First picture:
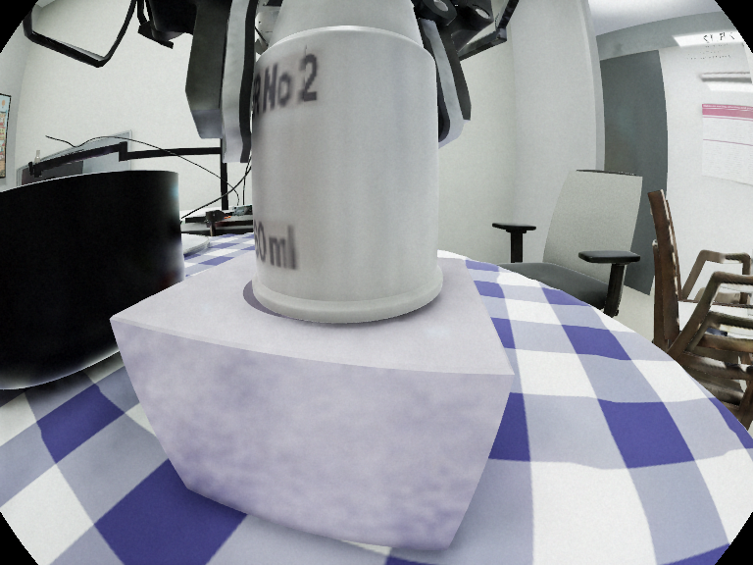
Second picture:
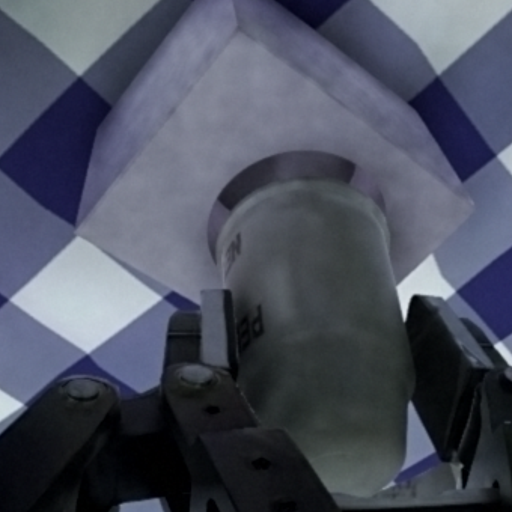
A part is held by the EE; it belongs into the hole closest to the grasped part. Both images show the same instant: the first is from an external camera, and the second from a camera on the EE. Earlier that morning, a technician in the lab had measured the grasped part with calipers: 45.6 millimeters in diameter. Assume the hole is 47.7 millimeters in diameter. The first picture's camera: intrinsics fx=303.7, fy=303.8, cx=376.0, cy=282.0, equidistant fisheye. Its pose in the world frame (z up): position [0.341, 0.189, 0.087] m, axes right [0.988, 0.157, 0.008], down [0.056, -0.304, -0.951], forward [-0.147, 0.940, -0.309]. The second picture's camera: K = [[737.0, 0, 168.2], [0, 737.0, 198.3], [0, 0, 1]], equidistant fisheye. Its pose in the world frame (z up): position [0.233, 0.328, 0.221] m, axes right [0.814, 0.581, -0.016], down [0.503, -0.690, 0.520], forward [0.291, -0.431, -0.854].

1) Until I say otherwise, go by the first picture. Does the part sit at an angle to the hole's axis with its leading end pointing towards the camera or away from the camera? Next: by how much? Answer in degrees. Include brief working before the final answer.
If it were straight, the part would be seen about 73° from end-on
It's seen about 69° from end-on
Its tail end leans 73 - 69 = 4° towards the camera, so its leading end points away from the camera
Answer: Away, 4°
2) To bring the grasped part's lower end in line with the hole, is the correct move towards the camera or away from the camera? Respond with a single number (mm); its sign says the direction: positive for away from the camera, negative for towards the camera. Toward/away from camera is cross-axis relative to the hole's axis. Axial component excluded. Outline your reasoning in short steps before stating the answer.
The first picture: leading end at (347, 278), hole at (336, 281)
The second picture: leading end at (303, 248), hole at (298, 231)
Let g be the gap along the axis, d the offset away from the first picture's camera, and s the offset to the right in the first picture
s ≈ 2.7 mm
In the first picture it looks 0.8 mm out along the axis: 0.95 g + 0.3 d - 0.01 s = 0.8
In the second picture it looks 4.7 mm out along the axis: 0.57 g - 0.66 d + 0.48 s = 4.7
Solving: g = 2.0 mm, d = -3.5 mm
Answer: +3.5
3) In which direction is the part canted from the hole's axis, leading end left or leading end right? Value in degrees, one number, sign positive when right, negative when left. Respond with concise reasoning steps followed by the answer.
Leading end at (347, 278)
50 mm back along its center line: (345, 67)
If it were straight, that would be at (347, 71)
The difference has a component of 2.7 px left
At about 4.41 px/mm, that's 2.7 / 4.41 = 0.6 mm
Its tail end leans asin(0.6 / 50) = 1° that way, so its leading end points right
Answer: +1
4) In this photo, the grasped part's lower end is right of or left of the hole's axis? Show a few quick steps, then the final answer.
Leading end at (347, 278), hole at (336, 281)
Gap along the axis ≈ 1.9 mm
Pushed straight in, it lands at (347, 285)
Its miss has a component of 10.9 px right
Scale that way ≈ 3.99 px/mm
Offset = 10.9 / 3.99 = 2.7 mm
Answer: Right
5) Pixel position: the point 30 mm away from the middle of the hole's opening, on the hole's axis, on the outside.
(334, 161)
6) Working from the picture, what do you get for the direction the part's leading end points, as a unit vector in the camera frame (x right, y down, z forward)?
[0.00, 0.93, 0.37]
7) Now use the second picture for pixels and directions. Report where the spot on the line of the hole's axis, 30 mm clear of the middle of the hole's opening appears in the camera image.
(315, 304)
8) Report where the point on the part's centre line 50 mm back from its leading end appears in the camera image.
(324, 394)
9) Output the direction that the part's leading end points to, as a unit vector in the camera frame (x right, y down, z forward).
[0.05, -0.56, 0.82]
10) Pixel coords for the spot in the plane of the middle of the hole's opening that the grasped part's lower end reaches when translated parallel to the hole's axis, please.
(302, 244)
